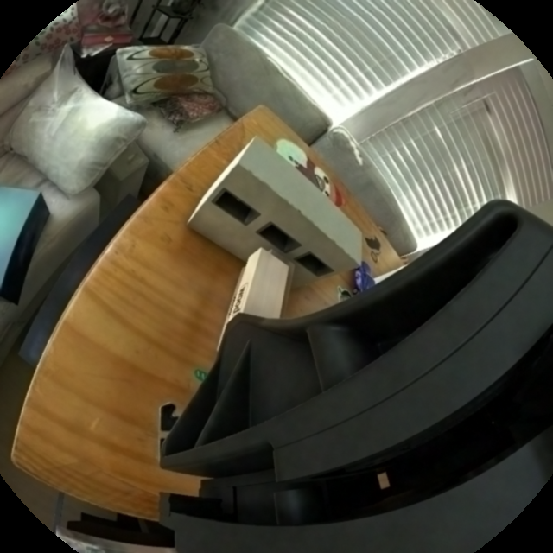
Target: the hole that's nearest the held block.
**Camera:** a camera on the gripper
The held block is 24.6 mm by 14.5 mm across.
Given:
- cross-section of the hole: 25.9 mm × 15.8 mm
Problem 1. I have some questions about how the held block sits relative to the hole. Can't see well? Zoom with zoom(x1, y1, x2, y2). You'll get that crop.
zoom(220, 190, 390, 360)
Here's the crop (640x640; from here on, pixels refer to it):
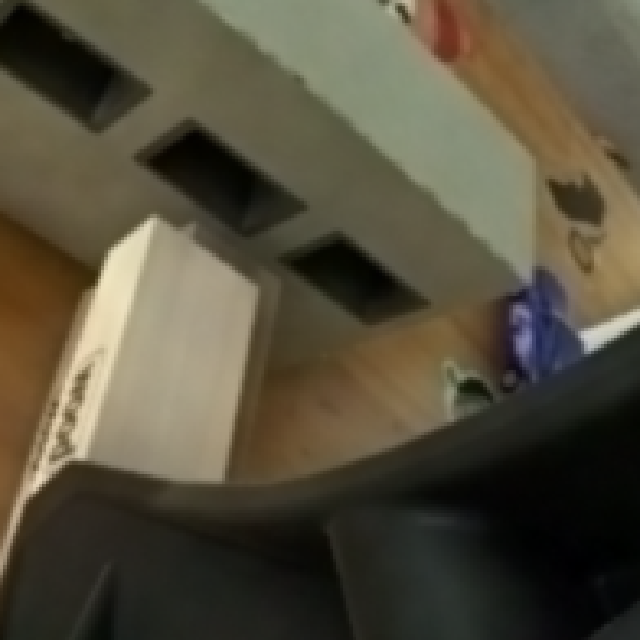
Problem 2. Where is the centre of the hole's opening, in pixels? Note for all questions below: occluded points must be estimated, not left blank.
[220, 182]
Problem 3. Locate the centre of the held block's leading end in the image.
[184, 268]
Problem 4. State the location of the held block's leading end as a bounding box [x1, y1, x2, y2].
[108, 212, 261, 318]
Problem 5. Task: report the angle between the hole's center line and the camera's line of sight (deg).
52 degrees
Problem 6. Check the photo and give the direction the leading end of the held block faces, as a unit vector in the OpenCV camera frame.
[0.17, -0.77, 0.61]
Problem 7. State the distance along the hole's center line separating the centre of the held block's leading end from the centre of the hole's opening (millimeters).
21.2 mm
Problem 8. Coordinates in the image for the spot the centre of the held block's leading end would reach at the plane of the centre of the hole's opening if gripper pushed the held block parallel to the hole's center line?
[211, 180]
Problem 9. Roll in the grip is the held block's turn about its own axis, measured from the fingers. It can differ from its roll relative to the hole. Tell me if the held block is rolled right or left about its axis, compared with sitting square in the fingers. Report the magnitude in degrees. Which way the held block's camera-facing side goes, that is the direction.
left, 2 degrees
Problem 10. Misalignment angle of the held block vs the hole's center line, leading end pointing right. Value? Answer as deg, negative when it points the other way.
-1
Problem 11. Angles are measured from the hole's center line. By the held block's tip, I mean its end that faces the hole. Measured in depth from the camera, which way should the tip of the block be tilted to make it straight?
Toward the camera
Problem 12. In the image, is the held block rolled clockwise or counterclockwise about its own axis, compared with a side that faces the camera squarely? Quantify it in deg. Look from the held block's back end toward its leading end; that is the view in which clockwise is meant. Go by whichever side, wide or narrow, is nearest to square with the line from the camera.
clockwise, 29 degrees
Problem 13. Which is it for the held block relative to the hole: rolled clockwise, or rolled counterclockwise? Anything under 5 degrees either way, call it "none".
none
